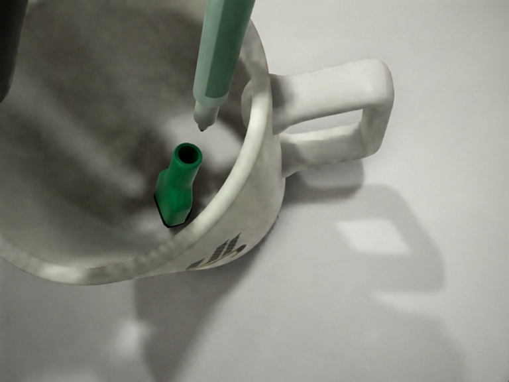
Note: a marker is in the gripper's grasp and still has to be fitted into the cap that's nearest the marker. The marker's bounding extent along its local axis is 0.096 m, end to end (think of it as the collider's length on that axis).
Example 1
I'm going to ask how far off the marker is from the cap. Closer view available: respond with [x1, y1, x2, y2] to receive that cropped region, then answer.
[130, 60, 280, 210]
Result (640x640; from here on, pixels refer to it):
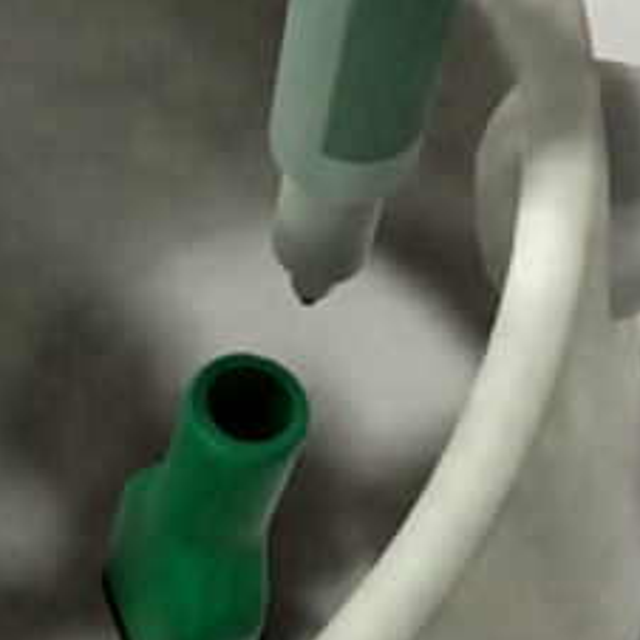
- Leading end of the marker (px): (307, 301)
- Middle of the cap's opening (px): (249, 404)
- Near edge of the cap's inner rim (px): (236, 440)
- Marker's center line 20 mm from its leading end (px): (341, 153)
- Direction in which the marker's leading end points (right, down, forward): [-0.21, 0.38, 0.90]
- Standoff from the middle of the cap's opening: 15 mm
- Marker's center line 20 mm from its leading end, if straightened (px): (366, 143)
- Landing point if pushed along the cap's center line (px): (269, 400)
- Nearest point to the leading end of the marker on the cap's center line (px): (285, 304)
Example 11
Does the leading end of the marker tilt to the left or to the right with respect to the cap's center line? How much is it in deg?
3.8° right
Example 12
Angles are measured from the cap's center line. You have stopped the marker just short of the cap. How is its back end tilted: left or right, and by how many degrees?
Left, 3.8°
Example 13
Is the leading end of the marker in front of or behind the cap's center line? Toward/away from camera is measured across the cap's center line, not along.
Behind
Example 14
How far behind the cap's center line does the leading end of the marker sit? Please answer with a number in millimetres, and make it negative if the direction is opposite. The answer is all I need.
1
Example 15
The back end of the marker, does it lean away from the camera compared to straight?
No
